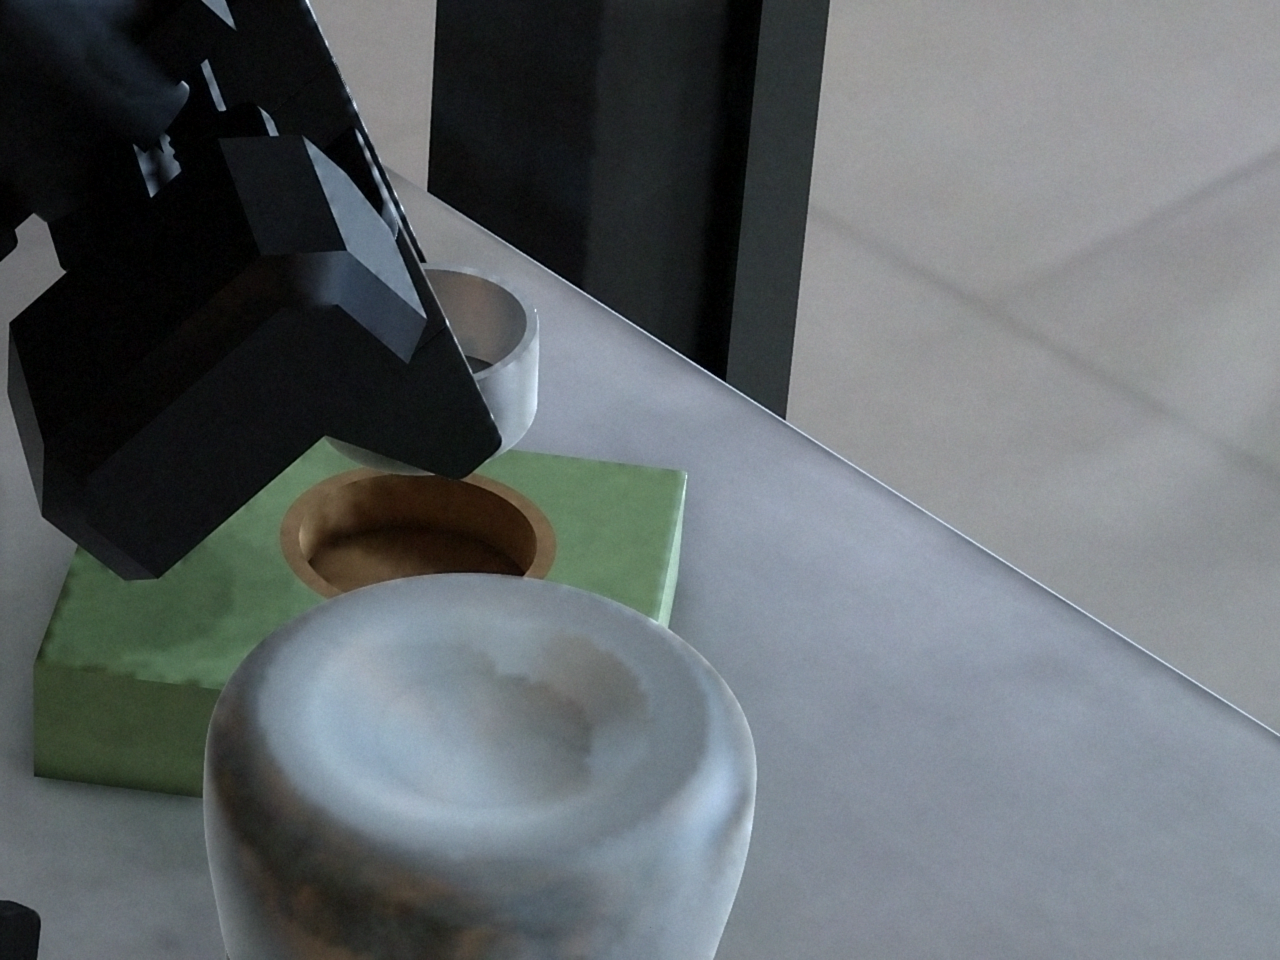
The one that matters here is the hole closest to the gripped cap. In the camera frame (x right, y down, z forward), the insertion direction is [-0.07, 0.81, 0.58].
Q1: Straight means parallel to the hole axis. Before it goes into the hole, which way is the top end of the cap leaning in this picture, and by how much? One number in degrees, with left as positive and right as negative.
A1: 5°
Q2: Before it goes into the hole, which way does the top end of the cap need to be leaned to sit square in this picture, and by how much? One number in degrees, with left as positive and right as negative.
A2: -5°
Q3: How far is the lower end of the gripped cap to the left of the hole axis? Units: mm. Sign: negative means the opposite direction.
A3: -0.2
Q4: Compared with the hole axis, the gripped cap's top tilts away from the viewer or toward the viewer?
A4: Toward
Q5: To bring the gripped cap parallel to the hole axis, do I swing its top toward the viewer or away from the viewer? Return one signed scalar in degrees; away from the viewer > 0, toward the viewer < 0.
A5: +2
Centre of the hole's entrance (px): [418, 539]
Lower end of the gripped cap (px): [426, 416]
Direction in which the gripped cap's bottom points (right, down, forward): [0.02, 0.80, 0.60]
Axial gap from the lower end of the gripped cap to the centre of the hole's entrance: 26.6 mm
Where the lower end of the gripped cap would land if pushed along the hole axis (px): [419, 540]
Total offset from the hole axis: 0.3 mm
